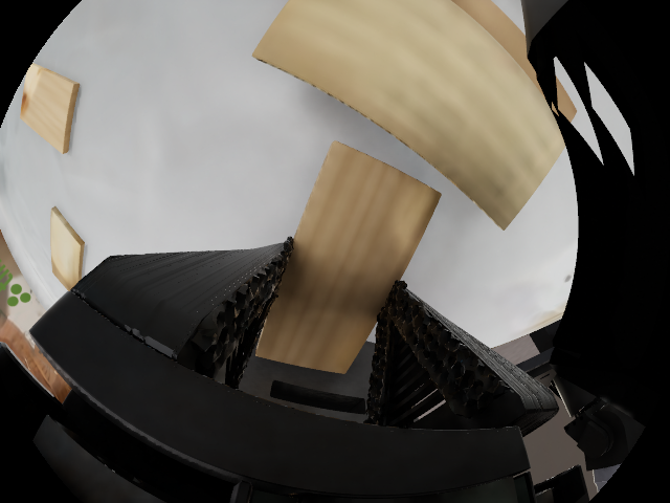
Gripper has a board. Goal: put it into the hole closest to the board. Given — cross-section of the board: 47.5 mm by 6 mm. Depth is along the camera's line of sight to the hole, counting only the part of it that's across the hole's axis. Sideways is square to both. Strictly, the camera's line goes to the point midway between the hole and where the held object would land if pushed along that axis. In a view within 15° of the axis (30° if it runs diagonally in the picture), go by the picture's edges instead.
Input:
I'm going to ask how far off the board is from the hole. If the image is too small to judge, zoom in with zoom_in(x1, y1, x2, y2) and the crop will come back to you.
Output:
zoom_in(80, 110, 450, 480)
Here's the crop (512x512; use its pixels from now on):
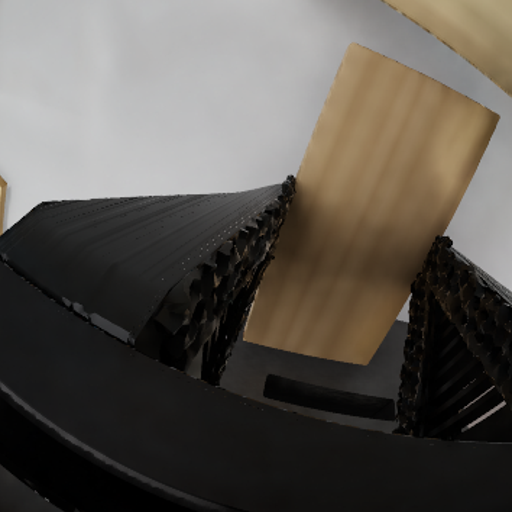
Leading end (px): [306, 350]
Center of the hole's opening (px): [333, 400]
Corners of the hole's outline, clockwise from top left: [267, 372], [394, 399], [395, 421], [262, 396]
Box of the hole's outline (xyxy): [262, 372, 395, 421]
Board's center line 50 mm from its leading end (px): [361, 235]
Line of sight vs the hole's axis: 30°
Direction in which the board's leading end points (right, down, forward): [-0.38, 0.88, 0.28]
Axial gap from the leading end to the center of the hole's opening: 9.4 mm
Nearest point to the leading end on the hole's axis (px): [342, 391]
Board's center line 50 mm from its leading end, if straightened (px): [362, 258]
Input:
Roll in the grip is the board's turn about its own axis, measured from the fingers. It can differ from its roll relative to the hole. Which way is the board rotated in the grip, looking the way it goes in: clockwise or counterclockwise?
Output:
counterclockwise
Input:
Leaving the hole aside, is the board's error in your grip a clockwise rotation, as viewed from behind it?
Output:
No
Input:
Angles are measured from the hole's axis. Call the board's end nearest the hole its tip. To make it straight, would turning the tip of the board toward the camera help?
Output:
No
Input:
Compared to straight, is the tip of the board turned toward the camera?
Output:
Yes
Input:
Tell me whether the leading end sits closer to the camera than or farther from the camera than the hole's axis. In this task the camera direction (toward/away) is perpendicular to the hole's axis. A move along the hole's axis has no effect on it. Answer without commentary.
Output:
Farther
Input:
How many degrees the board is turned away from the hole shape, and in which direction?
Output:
5° counterclockwise
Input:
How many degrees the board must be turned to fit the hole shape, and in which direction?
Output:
5° clockwise
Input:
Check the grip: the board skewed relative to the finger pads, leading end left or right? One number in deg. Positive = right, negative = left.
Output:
0
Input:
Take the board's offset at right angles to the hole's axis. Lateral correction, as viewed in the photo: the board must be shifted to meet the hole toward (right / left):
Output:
Right
